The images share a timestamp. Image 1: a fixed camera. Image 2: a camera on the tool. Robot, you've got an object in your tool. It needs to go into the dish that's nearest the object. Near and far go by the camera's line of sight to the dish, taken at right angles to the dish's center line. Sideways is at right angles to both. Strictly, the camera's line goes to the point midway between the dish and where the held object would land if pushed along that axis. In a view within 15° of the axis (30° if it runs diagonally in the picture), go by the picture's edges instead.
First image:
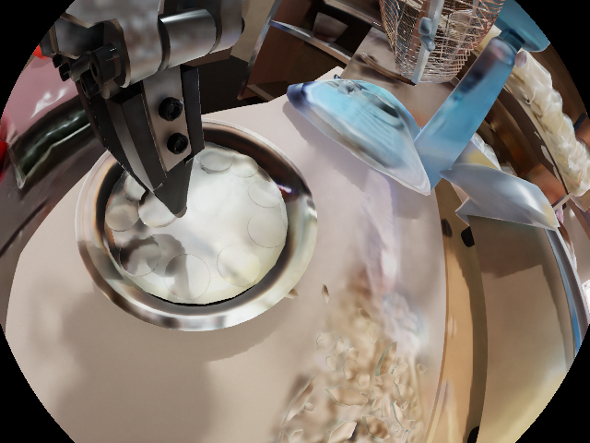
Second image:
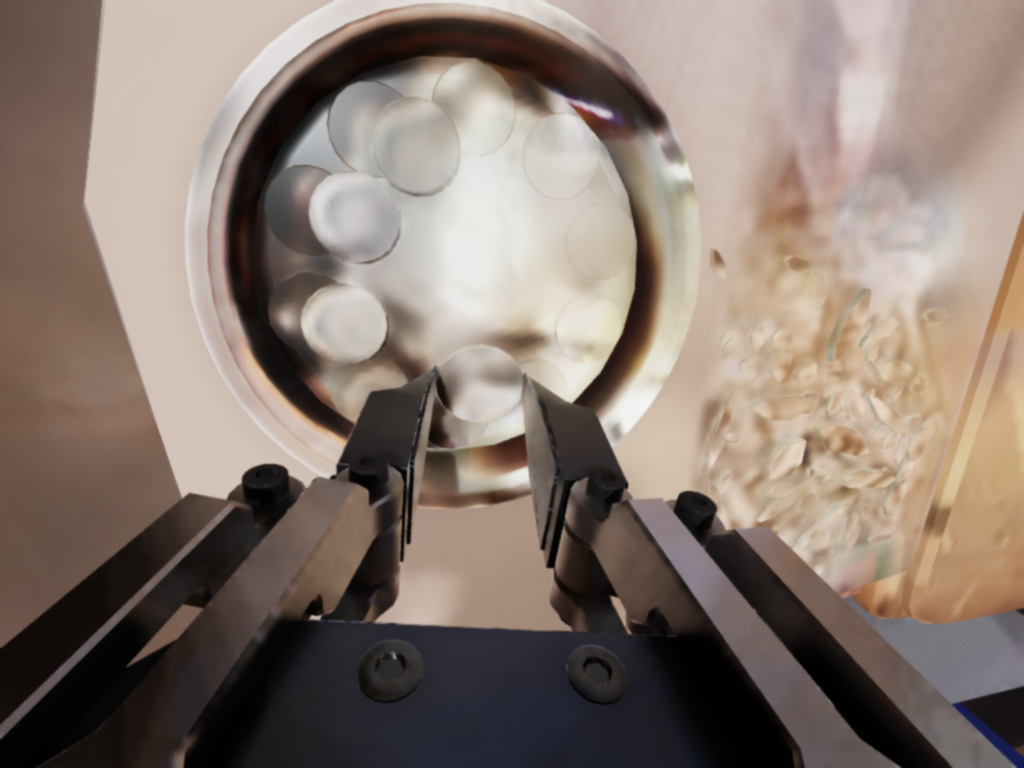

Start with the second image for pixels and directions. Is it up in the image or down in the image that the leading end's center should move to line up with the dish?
up

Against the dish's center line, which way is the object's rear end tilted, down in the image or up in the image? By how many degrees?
down, 13 degrees

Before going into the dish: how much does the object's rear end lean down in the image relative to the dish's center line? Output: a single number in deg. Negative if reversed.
13

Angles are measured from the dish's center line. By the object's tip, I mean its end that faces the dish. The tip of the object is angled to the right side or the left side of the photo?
It is angled to the right side.

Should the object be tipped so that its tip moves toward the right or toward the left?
Its tip should move toward the left.

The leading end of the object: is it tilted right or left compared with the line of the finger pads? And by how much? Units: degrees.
Unclear from this view: somewhere between 18 degrees left and 15 degrees right. A closer look or another angle would help.

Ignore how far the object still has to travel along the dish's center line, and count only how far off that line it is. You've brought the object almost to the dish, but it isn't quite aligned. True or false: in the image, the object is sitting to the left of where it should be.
True

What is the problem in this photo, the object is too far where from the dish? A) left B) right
A
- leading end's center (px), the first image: x=162, y=203
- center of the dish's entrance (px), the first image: x=197, y=189
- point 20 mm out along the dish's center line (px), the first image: x=199, y=163
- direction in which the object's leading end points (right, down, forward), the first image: [-0.14, 0.43, 0.89]
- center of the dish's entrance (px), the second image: x=473, y=284
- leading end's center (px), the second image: x=479, y=383
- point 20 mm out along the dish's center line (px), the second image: x=485, y=293
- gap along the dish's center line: 13.6 mm
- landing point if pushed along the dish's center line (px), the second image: x=472, y=370
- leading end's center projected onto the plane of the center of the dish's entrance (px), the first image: x=165, y=219

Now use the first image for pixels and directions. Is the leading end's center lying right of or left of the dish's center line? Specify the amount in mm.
left, 18.6 mm

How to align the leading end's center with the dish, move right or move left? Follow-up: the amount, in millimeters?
right, 18.6 mm
